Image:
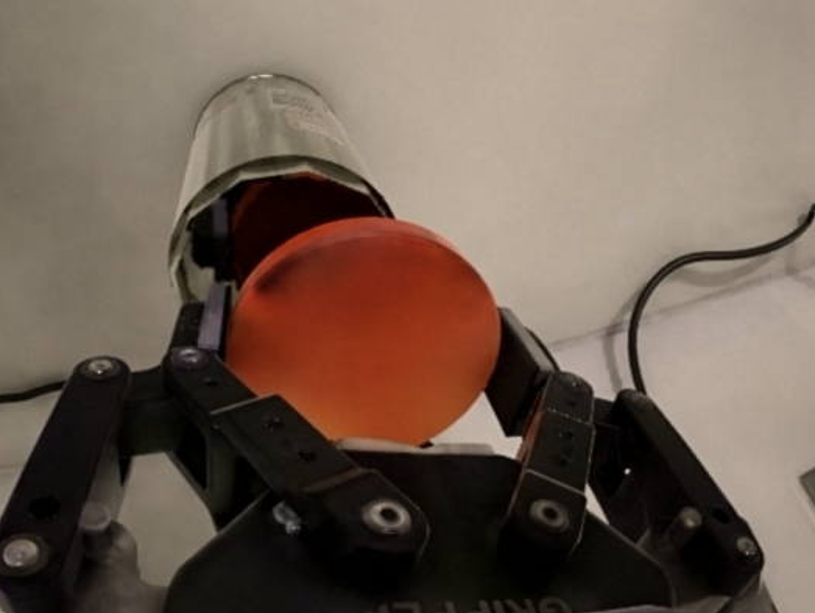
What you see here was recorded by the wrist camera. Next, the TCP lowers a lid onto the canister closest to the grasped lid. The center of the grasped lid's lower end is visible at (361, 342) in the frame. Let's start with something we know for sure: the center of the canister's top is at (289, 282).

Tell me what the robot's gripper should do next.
Tilt the lid's tail end 4° away from the camera, pivoting on its leading end. Shift the lid 17 mm left and 14 mm towards the camera. Then guide it straight on.
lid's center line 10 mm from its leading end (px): (366, 363)
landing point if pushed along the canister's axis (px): (352, 309)
